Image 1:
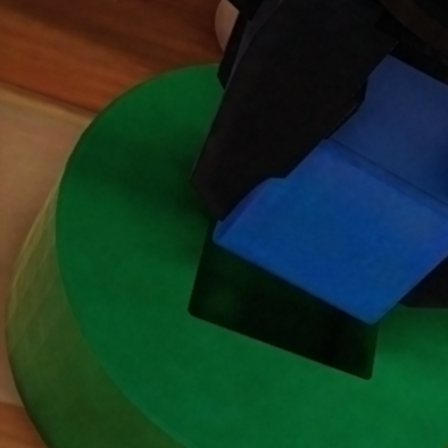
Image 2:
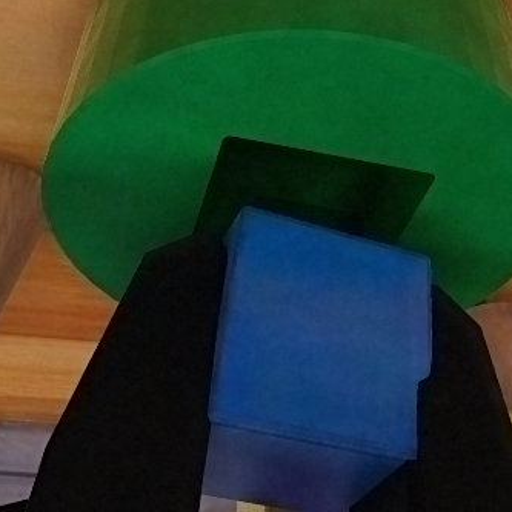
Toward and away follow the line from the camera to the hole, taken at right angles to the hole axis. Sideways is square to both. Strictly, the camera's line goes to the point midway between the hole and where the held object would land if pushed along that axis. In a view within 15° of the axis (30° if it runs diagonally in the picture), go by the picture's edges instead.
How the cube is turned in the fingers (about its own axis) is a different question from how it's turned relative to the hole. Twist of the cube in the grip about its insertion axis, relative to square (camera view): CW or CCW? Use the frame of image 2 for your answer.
CW
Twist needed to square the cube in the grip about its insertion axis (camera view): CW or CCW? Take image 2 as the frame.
CCW
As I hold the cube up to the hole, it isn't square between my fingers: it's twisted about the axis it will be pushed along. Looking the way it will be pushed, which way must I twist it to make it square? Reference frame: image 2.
Counterclockwise
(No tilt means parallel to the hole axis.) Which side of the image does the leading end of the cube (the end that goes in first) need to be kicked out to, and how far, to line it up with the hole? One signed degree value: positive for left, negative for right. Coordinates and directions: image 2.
4.7°
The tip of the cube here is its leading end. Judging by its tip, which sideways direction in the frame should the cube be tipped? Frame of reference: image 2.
Left
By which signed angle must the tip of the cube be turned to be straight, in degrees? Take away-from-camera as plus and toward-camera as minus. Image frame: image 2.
+4.4°
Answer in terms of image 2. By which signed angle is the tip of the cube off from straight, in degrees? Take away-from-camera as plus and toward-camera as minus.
-4.4°
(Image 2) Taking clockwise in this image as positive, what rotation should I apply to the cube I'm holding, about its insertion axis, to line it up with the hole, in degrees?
-5.6°
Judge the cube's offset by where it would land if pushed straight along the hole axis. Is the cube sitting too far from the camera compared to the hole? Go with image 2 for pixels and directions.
Yes
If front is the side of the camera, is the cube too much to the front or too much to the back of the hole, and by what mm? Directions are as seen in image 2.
Too much to the back, 4.8 mm.
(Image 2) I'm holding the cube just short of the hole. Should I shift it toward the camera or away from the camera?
I should shift it toward the camera.
